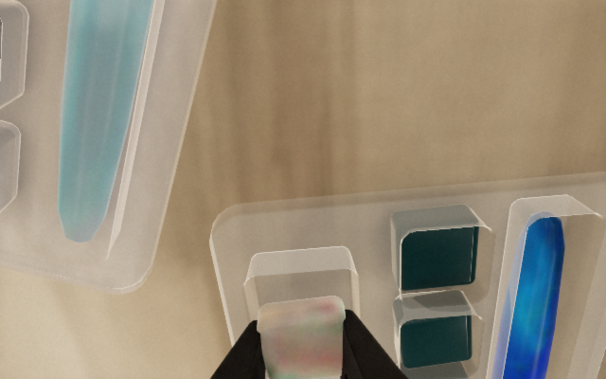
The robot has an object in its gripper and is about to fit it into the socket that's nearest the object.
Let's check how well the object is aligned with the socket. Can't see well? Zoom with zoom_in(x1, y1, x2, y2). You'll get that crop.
zoom_in(170, 189, 360, 379)
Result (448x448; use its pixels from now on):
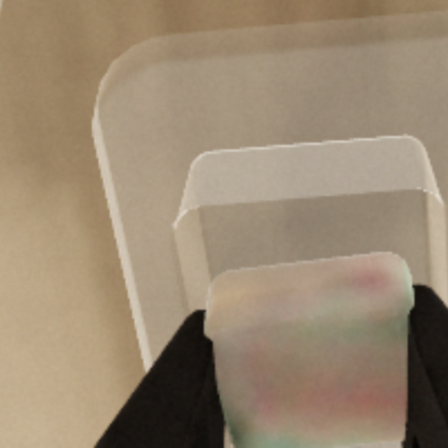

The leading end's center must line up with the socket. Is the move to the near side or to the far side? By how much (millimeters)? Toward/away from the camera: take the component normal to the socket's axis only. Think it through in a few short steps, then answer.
Leading end at (317, 321), socket at (317, 298)
Gap along the axis ≈ 3.1 mm
Pushed straight in, it lands at (317, 300)
Its miss has a component of 2.2 px to the far side
Scale that way ≈ 6.87 px/mm
Offset = 2.2 / 6.87 = 0.3 mm
Final answer: 0.3 mm to the near side

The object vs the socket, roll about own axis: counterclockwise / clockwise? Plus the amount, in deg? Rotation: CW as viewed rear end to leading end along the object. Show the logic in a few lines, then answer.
Across its leading end, its midline runs from (223, 332) to (412, 310)
Matched to the socket, that would run from (223, 328) to (413, 313)
So it's rolled about 3° counterclockwise
Final answer: 3 degrees counterclockwise

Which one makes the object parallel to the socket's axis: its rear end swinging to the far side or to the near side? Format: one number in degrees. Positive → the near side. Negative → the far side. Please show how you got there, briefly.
Leading end at (317, 321)
10 mm back along its center line: (319, 391)
If it were straight, that would be at (320, 393)
The difference has a component of 2.5 px to the near side
At about 7.23 px/mm, that's 2.5 / 7.23 = 0.3 mm
Its rear end leans asin(0.3 / 10) = 2° that way, so its leading end points to the far side
Final answer: -2

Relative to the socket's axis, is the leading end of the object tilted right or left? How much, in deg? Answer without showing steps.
0 degrees

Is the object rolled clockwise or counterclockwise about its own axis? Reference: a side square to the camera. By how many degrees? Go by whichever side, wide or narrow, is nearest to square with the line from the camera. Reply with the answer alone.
7 degrees counterclockwise

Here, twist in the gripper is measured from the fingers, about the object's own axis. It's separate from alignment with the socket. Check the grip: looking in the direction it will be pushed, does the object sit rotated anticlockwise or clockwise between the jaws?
It sits rotated anticlockwise between the jaws.

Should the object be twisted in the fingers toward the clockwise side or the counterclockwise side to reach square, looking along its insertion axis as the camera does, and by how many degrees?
the clockwise side, 7 degrees
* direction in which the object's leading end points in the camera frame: [-0.01, -0.42, 0.91]
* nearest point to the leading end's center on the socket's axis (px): (318, 318)
